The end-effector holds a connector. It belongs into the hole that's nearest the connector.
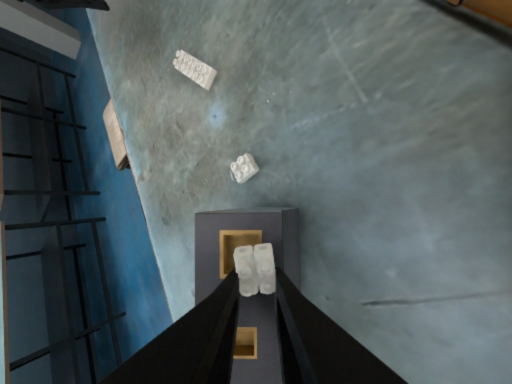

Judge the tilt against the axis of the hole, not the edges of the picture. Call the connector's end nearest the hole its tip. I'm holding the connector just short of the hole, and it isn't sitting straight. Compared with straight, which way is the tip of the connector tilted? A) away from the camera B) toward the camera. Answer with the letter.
B
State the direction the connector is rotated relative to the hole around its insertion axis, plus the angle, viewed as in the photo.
counterclockwise, 7°
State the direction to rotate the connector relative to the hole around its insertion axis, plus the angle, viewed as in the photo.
clockwise, 7°
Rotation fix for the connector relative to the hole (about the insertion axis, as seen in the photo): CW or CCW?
CW
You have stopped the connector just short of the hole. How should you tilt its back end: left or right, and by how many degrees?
Left, 4°
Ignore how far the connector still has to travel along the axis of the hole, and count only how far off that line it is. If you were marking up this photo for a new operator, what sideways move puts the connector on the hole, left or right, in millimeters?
Left, 10.4 mm
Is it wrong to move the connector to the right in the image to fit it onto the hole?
Yes
